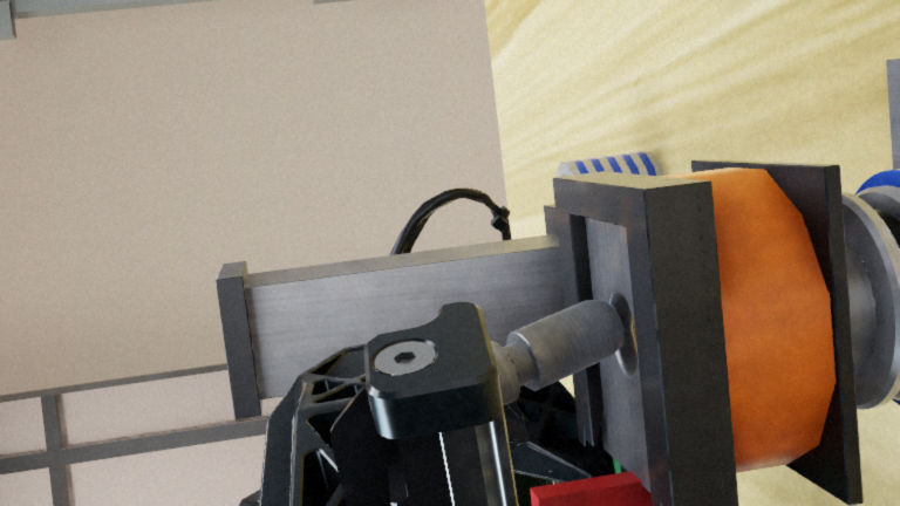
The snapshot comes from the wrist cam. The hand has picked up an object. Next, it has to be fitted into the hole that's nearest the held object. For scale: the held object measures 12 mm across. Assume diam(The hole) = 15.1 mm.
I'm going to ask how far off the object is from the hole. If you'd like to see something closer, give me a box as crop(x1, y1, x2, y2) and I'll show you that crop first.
crop(490, 210, 740, 460)
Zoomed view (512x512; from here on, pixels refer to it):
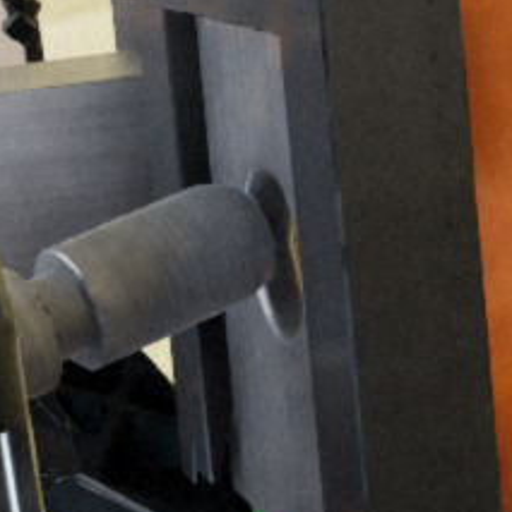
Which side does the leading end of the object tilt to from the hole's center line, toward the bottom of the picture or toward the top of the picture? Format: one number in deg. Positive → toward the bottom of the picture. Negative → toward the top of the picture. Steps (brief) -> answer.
Leading end at (244, 232)
20 mm back along its center line: (70, 309)
If it were straight, that would be at (41, 261)
The difference has a component of 51.0 px toward the bottom of the picture
At about 10.72 px/mm, that's 51.0 / 10.72 = 4.8 mm
Its tail end leans asin(4.8 / 20) = 14° that way, so its leading end points toward the top of the picture
Final answer: -14
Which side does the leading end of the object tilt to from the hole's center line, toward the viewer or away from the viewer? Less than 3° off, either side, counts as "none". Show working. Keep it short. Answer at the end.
If it were straight, the object would be seen about 74° from end-on
It's seen about 61° from end-on
Its tail end leans 74 - 61 = 13° toward the viewer, so its leading end points away from the viewer
Final answer: Away
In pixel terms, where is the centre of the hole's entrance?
(272, 254)
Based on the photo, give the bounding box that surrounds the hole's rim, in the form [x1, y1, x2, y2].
[245, 169, 300, 339]
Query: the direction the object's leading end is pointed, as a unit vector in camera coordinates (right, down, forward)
[0.86, -0.33, 0.39]
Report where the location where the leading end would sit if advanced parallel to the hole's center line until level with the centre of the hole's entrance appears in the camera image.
(267, 229)
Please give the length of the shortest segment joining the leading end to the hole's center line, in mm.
2.4 mm
